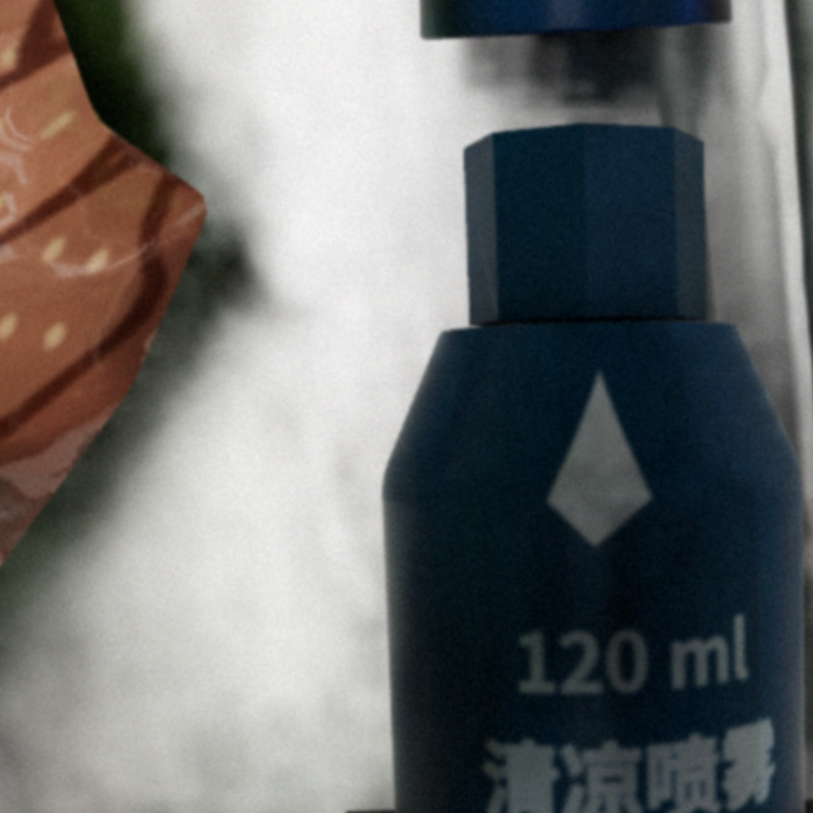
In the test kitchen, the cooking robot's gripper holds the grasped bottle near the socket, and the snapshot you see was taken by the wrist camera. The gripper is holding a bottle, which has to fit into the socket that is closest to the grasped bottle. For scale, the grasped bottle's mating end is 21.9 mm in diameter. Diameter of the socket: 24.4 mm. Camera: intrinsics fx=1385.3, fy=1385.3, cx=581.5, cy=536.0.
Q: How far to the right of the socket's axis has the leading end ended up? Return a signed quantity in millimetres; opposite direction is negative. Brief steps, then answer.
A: Leading end at x=583, y=145, socket at x=576, y=32
Gap along the axis ≈ 10.4 mm
Pushed straight in, it lands at x=577, y=32
Its miss has a component of 1.6 px to the right
Scale that way ≈ 10.53 px/mm
Offset = 1.6 / 10.53 = 0.2 mm
Answer: 0.2
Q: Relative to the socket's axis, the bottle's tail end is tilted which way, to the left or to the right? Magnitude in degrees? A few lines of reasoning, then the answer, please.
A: Leading end at x=583, y=145
50 mm back along its center line: x=595, y=646
If it were straight, that would be at x=606, y=613
The difference has a component of 12.2 px to the left
At about 9.4 px/mm, that's 12.2 / 9.4 = 1.3 mm
Its tail end leans asin(1.3 / 50) = 1° that way, so its leading end points to the right
Answer: 1 degree left
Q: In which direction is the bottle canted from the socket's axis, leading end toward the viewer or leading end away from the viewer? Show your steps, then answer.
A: If it were straight, the bottle would be seen about 94° from end-on
It's seen about 81° from end-on
Its tail end leans 94 - 81 = 13° toward the viewer, so its leading end points away from the viewer
Answer: away
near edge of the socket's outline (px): x=576, y=31
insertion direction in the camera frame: [-0.05, -0.94, -0.34]
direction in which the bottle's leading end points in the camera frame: [-0.02, -0.99, -0.11]
